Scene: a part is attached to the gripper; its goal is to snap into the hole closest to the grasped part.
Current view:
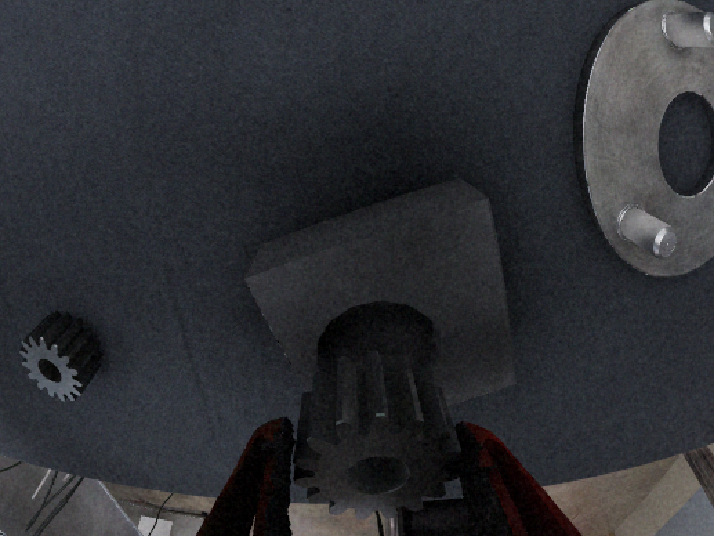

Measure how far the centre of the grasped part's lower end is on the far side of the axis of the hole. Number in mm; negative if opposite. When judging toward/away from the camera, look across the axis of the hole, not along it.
-4.1
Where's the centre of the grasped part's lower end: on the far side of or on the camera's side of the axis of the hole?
camera's side
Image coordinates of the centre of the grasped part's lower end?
[372, 409]
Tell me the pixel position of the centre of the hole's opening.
[379, 356]
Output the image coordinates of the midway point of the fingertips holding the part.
[375, 441]
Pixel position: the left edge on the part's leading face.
[301, 416]
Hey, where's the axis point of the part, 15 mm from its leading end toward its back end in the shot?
[375, 447]
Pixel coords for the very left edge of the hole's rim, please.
[316, 363]
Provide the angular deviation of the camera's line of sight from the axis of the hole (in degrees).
38°
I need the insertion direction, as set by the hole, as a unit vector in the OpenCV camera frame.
[-0.01, -0.53, 0.85]
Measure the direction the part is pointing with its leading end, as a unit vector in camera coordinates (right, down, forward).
[0.00, -0.47, 0.88]
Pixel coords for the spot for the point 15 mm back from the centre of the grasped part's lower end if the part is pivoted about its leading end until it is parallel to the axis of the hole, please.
[375, 449]
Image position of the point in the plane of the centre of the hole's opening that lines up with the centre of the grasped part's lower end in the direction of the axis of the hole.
[367, 348]
